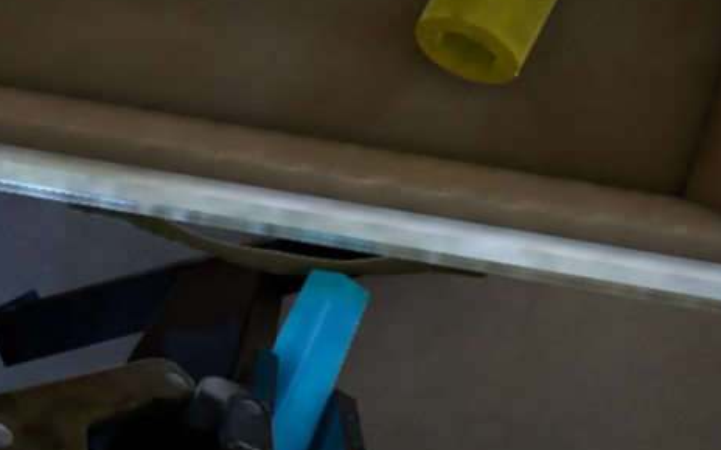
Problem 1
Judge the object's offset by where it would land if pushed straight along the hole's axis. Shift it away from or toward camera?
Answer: Away
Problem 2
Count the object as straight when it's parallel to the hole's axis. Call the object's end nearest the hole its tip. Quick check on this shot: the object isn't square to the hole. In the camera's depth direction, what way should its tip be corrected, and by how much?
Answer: Toward the camera, 21.2°
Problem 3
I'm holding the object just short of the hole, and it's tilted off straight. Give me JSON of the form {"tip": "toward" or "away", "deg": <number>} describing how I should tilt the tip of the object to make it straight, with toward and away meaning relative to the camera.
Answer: {"tip": "toward", "deg": 21.2}
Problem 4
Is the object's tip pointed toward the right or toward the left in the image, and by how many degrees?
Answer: Toward the left, 4.3°
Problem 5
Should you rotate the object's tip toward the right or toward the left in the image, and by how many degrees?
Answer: Toward the right, 4.3°
